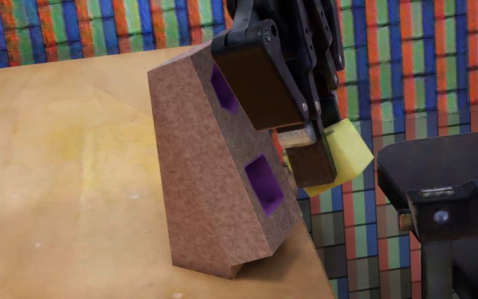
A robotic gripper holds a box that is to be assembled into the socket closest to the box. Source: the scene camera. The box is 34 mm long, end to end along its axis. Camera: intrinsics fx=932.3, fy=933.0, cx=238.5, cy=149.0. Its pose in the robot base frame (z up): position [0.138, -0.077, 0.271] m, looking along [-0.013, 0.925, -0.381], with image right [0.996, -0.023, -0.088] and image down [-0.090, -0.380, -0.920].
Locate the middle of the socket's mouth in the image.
(264, 182)
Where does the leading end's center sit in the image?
(302, 168)
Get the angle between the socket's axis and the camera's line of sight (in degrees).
65 deg
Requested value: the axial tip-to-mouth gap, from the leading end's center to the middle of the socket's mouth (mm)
25.3 mm
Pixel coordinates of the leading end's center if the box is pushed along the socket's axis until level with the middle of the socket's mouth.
(263, 179)
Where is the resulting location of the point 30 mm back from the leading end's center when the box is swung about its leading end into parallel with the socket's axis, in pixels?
(351, 153)
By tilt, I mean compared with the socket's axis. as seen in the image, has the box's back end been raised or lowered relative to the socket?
it's been raised.
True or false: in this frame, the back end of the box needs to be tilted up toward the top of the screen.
False
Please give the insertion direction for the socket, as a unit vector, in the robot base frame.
[-0.88, 0.32, -0.35]
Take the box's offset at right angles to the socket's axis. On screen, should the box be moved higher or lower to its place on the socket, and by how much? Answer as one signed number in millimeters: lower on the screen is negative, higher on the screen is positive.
-1.8 mm
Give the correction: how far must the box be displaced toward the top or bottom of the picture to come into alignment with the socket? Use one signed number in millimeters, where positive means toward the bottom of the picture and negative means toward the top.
+1.8 mm
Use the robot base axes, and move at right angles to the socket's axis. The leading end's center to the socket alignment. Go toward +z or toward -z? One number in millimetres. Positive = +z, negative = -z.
-1.7
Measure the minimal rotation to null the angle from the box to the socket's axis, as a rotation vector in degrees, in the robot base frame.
[2, 8, 1]
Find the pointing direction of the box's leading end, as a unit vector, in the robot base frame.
[-0.82, 0.31, -0.47]
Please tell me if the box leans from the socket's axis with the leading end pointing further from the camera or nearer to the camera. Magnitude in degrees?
further, 3 deg
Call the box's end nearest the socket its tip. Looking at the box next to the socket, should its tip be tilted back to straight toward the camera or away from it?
Its tip should be tilted back toward the camera.
